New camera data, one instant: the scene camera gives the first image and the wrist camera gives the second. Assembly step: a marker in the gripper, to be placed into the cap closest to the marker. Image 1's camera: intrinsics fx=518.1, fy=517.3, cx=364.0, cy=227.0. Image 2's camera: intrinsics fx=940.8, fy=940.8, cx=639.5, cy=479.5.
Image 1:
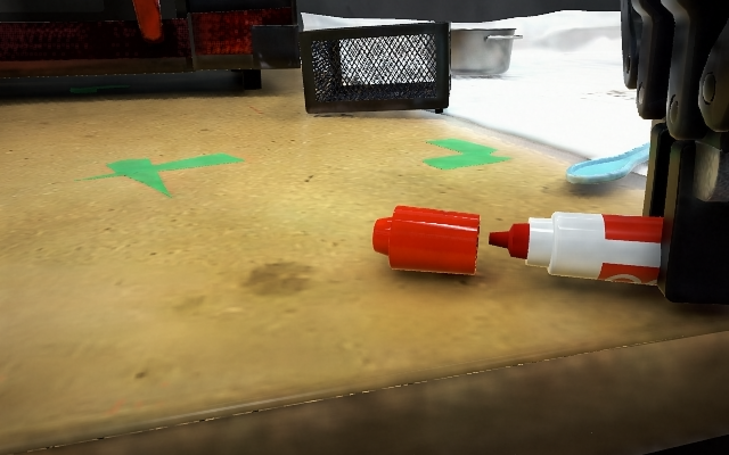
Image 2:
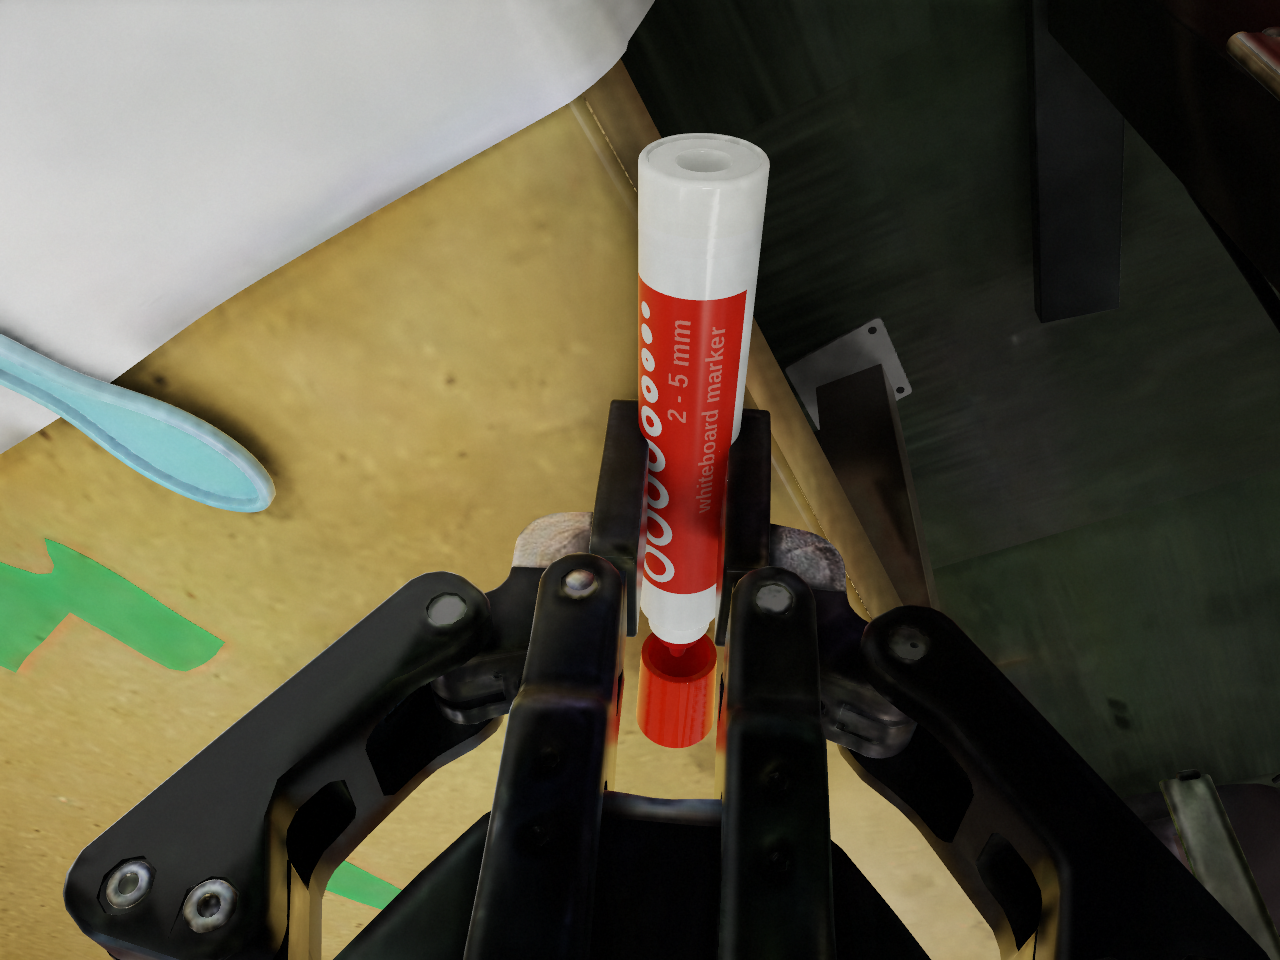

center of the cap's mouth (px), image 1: (477, 244)
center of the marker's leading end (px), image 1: (489, 238)
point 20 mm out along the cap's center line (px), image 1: (555, 251)
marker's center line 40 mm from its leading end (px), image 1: (652, 250)
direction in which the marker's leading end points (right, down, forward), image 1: [-0.97, -0.07, 0.23]
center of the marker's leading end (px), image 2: (677, 650)
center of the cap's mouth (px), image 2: (679, 652)
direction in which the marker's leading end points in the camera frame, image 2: [-0.01, 0.76, 0.66]
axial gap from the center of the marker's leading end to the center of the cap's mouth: 2.8 mm
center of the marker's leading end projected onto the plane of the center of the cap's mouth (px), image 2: (676, 659)
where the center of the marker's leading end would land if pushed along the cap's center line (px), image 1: (478, 237)
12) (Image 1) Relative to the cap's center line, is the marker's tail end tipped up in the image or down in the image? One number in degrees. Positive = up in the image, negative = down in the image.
1
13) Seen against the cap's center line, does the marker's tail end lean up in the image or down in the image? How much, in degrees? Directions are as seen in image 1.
up, 1 degree
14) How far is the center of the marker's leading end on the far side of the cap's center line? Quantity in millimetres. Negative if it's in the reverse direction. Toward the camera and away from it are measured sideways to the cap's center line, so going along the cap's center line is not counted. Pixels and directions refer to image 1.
-0.3
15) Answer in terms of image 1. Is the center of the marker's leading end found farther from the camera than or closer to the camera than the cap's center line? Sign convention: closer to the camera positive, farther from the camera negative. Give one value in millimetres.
0.3
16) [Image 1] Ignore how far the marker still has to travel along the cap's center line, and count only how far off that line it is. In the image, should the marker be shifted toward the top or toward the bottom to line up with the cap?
Toward the bottom
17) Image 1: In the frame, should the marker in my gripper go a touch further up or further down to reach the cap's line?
down
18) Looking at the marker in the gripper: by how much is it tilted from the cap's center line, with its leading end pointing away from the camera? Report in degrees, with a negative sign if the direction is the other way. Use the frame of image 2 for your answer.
1
